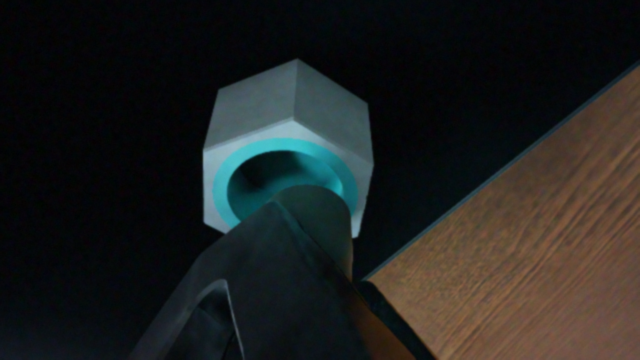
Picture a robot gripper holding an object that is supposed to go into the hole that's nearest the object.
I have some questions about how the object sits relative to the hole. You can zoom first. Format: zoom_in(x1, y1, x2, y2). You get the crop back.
zoom_in(160, 10, 470, 320)
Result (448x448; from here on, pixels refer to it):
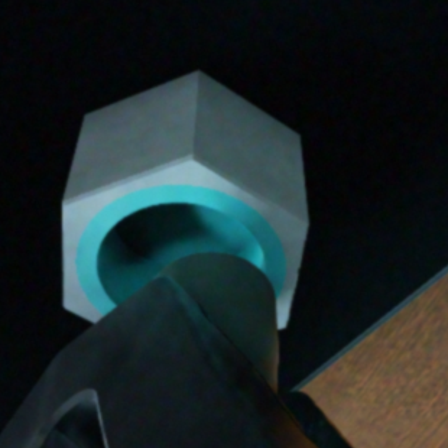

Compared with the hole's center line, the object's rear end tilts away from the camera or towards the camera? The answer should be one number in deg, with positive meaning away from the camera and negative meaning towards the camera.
-5

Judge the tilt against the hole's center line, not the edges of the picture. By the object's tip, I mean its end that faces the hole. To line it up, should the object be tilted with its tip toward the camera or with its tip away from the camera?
Tilt it 5° with its tip toward the camera.

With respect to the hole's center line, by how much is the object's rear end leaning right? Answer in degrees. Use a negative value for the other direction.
0

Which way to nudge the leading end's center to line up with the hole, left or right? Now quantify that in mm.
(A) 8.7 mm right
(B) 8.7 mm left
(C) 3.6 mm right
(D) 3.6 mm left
D
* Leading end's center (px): [211, 301]
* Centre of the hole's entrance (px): [181, 270]
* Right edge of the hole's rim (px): [265, 274]
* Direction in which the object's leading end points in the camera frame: [0.01, -0.57, 0.82]
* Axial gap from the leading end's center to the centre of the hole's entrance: 4.9 mm
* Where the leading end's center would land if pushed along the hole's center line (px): [212, 271]
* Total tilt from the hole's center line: 5°
